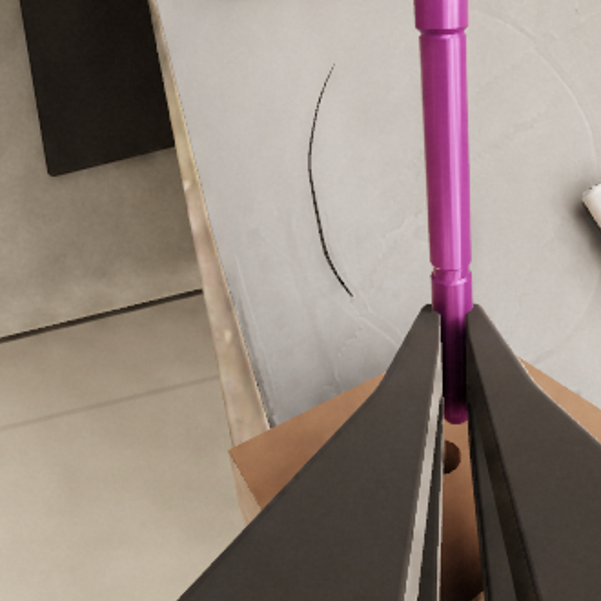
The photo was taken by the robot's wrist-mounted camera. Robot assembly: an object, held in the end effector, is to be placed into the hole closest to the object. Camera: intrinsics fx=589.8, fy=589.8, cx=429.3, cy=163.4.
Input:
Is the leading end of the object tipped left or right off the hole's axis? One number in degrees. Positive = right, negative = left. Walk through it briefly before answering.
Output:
Leading end at (456, 414)
50 mm back along its center line: (447, 178)
If it were straight, that would be at (441, 176)
The difference has a component of 6.0 px right
At about 5.82 px/mm, that's 6.0 / 5.82 = 1.0 mm
Its back end leans asin(1.0 / 50) = 1° that way, so its leading end points left
Final answer: -1
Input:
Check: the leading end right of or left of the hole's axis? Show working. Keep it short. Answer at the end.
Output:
Leading end at (456, 414), hole at (438, 456)
Gap along the axis ≈ 12.6 mm
Pushed straight in, it lands at (459, 465)
Its miss has a component of 20.8 px right
Scale that way ≈ 4.84 px/mm
Offset = 20.8 / 4.84 = 4.3 mm
Final answer: right
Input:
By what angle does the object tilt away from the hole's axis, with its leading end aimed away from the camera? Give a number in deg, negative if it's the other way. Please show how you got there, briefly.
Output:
If it were straight, the object would be seen about 50° from end-on
It's seen about 48° from end-on
Its back end leans 50 - 48 = 2° toward the camera, so its leading end points away from the camera
Final answer: 2
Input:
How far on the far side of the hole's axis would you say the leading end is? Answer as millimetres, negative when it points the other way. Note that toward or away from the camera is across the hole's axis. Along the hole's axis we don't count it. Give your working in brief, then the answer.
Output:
Leading end at (456, 414), hole at (438, 456)
Gap along the axis ≈ 12.6 mm
Pushed straight in, it lands at (459, 465)
Its miss has a component of 10.6 px toward the camera
Scale that way ≈ 3.77 px/mm
Offset = 10.6 / 3.77 = 2.8 mm
Final answer: -2.8
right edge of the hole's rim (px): (461, 455)
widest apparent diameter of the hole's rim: 47 px
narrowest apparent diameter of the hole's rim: 36 px
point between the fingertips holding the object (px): (452, 327)
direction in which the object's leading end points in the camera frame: [0.04, 0.94, 0.33]
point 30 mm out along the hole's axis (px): (428, 332)
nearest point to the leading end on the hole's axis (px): (434, 406)
